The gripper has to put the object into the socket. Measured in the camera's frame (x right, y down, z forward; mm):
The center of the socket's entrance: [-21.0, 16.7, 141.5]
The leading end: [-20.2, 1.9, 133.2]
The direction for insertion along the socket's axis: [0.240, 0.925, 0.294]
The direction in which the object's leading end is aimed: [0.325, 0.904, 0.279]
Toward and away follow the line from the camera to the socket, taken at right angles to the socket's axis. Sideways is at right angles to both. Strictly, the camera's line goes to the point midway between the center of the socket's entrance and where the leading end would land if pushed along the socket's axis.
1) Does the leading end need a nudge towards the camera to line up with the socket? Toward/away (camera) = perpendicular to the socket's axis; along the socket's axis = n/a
No
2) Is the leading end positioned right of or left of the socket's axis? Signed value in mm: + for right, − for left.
+4
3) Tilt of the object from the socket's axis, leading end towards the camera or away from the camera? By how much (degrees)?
1.7° towards
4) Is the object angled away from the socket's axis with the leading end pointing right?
Yes
